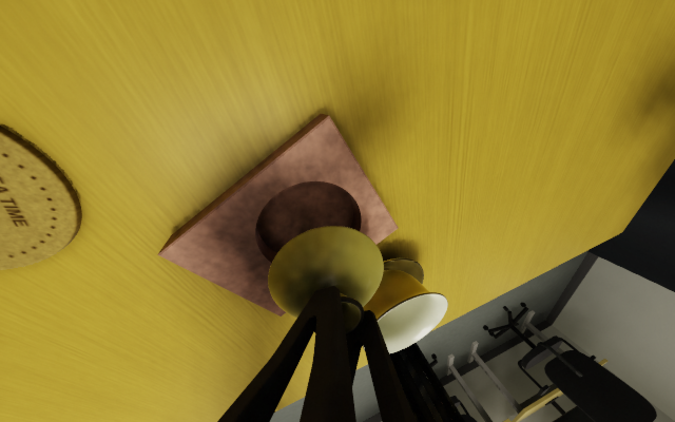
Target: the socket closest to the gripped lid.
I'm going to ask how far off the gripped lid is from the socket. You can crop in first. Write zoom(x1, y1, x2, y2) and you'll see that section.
zoom(190, 90, 410, 310)
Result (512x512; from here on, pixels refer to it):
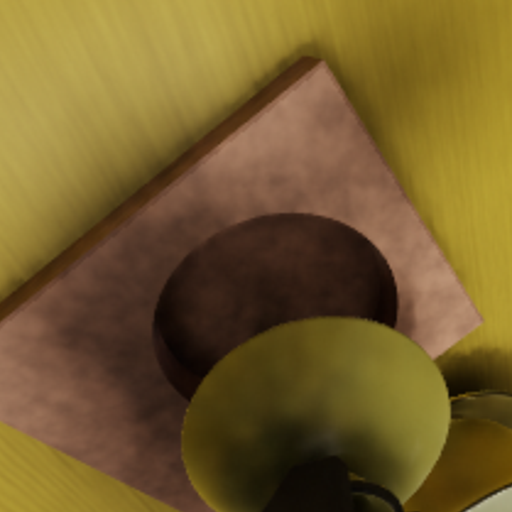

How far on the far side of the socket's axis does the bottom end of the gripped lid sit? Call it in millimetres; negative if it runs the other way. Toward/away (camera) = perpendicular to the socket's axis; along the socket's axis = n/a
16.5

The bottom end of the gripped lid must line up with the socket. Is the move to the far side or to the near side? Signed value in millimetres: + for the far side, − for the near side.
-16.5

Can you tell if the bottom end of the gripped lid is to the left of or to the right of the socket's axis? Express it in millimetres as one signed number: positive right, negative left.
0.0

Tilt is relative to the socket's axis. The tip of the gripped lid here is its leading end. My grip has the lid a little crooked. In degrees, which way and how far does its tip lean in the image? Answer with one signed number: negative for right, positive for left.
-5°

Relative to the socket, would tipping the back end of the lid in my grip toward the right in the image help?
Yes

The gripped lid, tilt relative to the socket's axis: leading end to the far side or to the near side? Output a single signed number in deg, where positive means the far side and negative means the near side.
8

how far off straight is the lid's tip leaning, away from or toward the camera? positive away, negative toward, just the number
+8°

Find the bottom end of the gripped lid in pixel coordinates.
[322, 434]

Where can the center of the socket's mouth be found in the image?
[284, 329]

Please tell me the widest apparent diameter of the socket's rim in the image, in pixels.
251 px

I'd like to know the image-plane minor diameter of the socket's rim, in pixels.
202 px

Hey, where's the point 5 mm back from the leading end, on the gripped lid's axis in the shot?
[325, 446]

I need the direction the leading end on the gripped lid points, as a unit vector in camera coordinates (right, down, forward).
[-0.19, -0.37, 0.91]

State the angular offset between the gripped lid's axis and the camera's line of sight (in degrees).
41°

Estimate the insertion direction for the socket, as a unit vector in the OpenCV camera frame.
[-0.30, -0.46, 0.83]

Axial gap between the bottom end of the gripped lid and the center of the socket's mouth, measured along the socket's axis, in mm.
31.6 mm

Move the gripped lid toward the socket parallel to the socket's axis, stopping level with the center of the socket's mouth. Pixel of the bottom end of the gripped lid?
[298, 366]

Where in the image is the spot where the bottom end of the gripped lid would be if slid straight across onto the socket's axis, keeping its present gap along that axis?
[308, 394]

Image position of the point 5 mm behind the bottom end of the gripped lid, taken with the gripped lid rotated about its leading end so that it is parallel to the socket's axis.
[327, 447]
